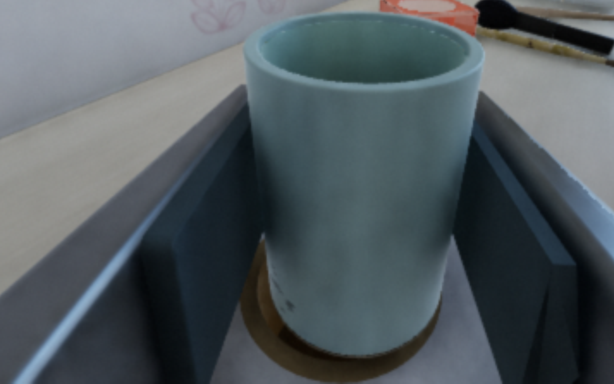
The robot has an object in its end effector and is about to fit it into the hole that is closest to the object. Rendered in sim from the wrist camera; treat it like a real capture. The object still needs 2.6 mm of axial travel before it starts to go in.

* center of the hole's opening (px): (341, 276)
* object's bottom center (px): (354, 276)
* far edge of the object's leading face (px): (354, 216)
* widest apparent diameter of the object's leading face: 170 px
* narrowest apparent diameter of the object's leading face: 145 px
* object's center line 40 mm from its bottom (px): (361, 90)
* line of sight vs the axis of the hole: 38.8°
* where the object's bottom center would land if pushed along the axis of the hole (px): (354, 285)
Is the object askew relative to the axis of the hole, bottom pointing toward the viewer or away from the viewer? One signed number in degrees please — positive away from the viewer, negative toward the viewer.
-0.1
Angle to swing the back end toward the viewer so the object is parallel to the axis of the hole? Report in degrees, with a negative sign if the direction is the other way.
0.1
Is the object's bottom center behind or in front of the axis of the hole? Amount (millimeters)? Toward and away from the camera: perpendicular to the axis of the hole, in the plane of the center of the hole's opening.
in front, 2.1 mm
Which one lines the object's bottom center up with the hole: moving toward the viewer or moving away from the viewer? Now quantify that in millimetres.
away, 2.1 mm
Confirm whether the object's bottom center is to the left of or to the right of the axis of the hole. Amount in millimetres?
right, 2.8 mm
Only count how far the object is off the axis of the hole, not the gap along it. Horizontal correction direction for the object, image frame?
left
